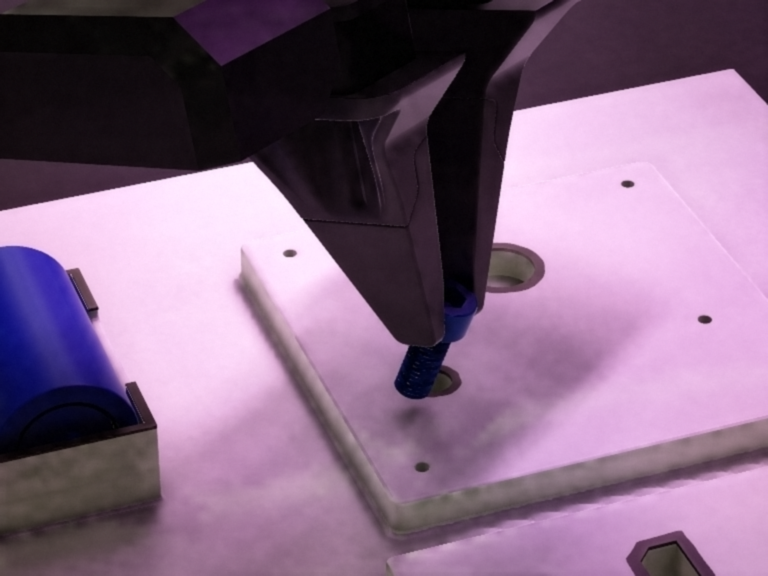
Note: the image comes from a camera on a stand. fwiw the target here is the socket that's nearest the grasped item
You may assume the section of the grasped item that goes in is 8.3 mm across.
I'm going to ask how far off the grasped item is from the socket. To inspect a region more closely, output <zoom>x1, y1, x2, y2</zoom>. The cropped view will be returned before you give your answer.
<zoom>290, 280, 530, 520</zoom>
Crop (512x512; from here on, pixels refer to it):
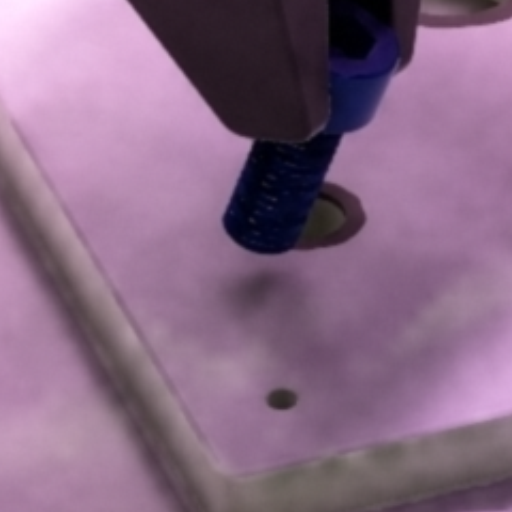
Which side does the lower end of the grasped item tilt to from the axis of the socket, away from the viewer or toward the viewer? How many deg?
away, 6°
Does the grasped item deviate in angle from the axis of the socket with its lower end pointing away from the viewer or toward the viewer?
away
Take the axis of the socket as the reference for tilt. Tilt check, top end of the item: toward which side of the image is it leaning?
Right
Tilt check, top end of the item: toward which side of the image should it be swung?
Left
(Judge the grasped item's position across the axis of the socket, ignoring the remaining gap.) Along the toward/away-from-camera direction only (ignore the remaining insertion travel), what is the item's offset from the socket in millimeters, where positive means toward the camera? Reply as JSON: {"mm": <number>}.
{"mm": 9.1}
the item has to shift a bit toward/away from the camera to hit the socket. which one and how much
away, 9.1 mm
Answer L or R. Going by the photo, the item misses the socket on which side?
L
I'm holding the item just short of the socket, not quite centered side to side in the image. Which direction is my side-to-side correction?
Rightward.
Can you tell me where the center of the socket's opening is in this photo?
(304, 214)
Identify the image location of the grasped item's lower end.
(259, 230)
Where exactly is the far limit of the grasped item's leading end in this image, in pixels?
(261, 203)
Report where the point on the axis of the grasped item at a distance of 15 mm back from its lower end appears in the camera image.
(302, 128)
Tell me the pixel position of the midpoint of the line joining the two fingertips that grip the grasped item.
(319, 100)
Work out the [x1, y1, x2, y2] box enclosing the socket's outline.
[263, 190, 345, 238]
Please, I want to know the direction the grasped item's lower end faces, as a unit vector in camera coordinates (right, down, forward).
[-0.29, 0.73, 0.62]
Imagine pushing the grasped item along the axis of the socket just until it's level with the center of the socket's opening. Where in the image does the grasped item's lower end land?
(259, 265)
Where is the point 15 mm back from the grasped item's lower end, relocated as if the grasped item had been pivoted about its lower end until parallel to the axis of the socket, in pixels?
(260, 113)
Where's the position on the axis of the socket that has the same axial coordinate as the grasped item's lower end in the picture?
(305, 179)
